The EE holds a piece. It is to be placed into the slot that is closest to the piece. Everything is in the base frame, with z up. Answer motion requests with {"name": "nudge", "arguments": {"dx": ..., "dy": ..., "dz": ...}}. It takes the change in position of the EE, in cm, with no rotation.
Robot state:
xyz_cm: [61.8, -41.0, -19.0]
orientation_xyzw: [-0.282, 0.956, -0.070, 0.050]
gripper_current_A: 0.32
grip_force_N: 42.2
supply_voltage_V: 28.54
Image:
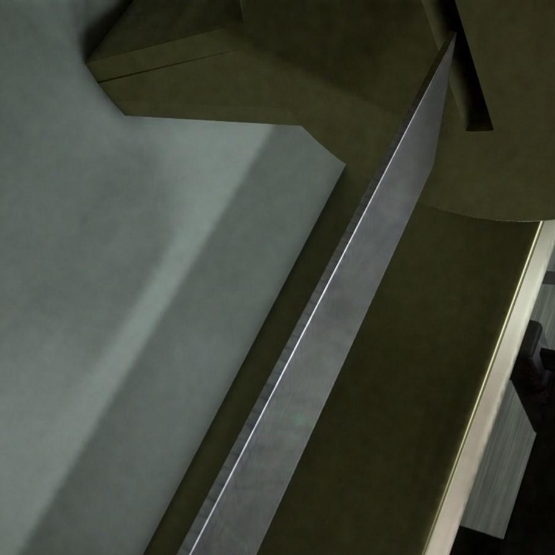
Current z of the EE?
-19.0 cm
